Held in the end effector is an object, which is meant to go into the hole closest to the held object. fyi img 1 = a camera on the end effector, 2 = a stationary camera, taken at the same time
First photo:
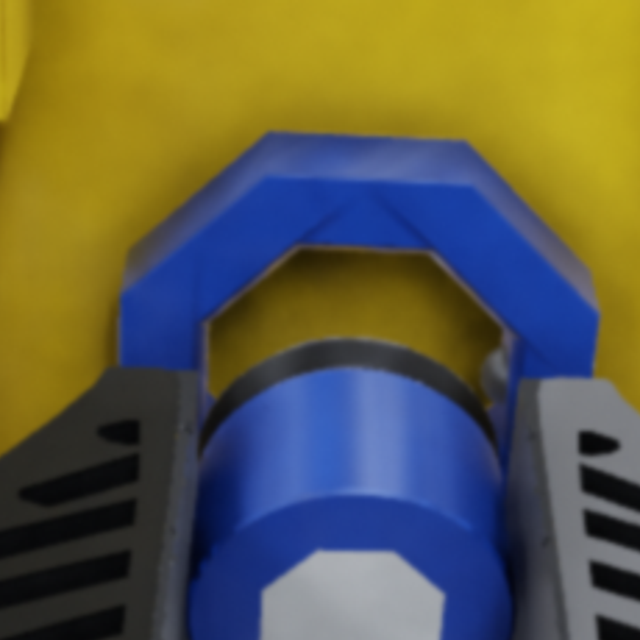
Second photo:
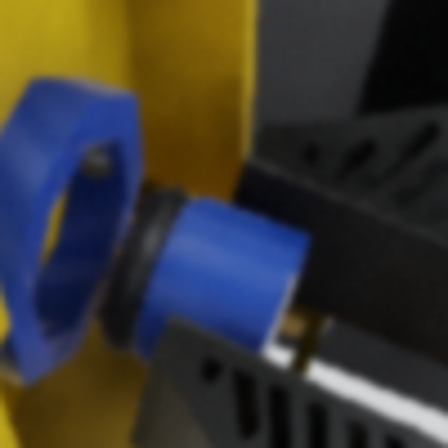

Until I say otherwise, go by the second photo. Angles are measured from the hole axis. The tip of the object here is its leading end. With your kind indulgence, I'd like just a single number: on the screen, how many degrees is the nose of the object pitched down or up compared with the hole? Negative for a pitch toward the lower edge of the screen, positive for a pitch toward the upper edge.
+2°

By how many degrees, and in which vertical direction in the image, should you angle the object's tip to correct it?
2° down

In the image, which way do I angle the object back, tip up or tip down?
Tip down

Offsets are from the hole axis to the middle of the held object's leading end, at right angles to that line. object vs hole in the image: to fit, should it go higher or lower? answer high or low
high

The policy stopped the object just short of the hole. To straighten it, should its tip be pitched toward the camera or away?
Its tip should be pitched away from the camera.

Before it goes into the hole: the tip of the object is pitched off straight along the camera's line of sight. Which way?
Toward the lens

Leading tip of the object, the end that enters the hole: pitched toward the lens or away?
Toward the lens
